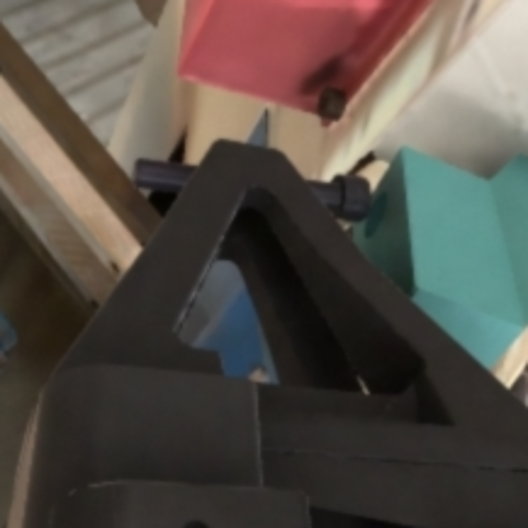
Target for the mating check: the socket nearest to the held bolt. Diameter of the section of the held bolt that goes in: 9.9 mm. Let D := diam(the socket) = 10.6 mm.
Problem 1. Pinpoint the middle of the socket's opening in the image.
x=375, y=214
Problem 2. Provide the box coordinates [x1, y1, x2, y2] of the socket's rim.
[364, 191, 387, 238]
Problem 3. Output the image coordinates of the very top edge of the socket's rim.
x=384, y=191
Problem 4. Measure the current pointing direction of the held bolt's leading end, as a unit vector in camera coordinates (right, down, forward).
[0.93, 0.12, 0.36]
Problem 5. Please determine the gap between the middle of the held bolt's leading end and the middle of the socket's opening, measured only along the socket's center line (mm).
3.7 mm
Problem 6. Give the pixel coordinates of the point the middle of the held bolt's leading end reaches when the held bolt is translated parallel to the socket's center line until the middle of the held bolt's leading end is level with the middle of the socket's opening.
x=377, y=206
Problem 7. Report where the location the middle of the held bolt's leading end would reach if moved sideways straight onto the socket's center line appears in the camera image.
x=359, y=208
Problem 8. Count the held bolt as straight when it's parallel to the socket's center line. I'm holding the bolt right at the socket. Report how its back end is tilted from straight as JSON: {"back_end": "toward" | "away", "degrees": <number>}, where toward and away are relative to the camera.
{"back_end": "toward", "degrees": 11}
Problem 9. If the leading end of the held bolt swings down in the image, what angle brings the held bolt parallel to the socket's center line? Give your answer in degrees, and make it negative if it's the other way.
13
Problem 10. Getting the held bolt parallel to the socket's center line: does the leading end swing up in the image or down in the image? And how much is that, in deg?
Down, 13°
